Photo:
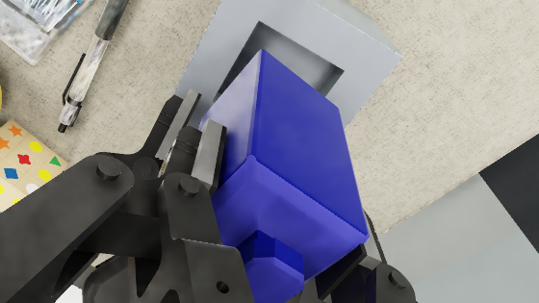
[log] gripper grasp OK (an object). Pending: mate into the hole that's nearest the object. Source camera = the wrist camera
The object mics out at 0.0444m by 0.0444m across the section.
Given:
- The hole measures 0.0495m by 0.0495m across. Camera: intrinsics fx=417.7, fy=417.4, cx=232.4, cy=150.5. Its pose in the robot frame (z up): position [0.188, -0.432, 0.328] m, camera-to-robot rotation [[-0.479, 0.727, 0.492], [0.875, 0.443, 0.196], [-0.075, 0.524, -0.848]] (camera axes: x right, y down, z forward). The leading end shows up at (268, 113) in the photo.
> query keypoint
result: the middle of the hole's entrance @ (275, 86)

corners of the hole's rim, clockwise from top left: (258, 19), (345, 70), (290, 144), (210, 102)
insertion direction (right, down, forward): [0.08, -0.52, 0.85]
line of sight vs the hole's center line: 23 deg
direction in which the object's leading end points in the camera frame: [0.09, -0.56, 0.82]
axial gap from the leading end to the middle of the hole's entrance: 30.6 mm
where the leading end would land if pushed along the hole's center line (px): (268, 86)
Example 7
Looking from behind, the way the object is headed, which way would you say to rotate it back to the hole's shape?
Counterclockwise.
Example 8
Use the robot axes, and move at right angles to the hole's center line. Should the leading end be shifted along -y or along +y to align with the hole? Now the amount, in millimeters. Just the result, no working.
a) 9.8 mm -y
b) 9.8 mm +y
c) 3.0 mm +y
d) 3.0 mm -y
c
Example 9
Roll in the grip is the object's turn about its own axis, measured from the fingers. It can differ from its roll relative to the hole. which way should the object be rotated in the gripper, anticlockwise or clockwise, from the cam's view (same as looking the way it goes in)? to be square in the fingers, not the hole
anticlockwise
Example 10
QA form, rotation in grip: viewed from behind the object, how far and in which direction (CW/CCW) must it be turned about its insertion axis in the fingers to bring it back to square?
10° CCW
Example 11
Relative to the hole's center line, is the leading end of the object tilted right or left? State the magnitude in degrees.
right, 1 deg
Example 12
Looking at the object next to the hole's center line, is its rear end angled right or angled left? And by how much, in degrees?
left, 1 deg
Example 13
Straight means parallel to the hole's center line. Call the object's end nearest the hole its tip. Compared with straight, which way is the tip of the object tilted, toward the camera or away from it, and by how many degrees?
Toward the camera, 3°
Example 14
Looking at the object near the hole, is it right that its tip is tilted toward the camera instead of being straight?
Yes
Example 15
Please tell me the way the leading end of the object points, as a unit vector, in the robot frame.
[-0.05, 0.00, -1.00]
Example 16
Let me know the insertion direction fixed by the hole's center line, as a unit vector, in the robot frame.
[0.00, 0.00, -1.00]
